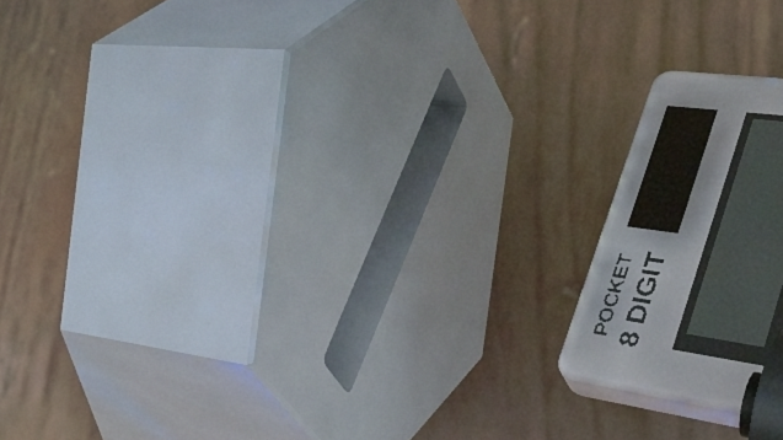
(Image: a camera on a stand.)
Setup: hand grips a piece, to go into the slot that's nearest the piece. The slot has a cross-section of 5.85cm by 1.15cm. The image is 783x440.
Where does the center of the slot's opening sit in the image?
(399, 225)
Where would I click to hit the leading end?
(610, 226)
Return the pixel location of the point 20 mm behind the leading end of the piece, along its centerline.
(743, 243)
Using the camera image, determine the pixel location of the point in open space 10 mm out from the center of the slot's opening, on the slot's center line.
(454, 231)
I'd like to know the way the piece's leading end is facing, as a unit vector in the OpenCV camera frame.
[-0.80, -0.15, 0.58]
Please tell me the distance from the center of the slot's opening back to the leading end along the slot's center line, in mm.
32.4 mm
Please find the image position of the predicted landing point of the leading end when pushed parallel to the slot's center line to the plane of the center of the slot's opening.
(424, 208)
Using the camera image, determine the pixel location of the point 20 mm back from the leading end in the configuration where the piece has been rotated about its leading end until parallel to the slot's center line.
(742, 240)
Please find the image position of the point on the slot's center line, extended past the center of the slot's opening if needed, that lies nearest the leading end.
(588, 246)
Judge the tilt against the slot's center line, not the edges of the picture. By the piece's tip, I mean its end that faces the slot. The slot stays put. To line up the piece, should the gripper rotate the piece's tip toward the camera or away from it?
Rotate the tip 2° away from the camera.
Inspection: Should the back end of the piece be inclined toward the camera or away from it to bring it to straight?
The back end should be inclined 2° toward the camera.
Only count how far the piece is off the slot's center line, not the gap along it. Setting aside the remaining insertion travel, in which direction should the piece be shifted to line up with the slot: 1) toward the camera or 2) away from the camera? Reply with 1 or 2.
1
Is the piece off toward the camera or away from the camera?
away from the camera
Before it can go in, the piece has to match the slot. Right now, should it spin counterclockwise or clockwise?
clockwise
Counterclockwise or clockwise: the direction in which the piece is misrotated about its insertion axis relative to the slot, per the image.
counterclockwise
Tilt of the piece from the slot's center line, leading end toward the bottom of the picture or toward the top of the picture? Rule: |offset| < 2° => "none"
none
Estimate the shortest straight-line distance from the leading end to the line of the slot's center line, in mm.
8.9 mm
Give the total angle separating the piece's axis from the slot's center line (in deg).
2°
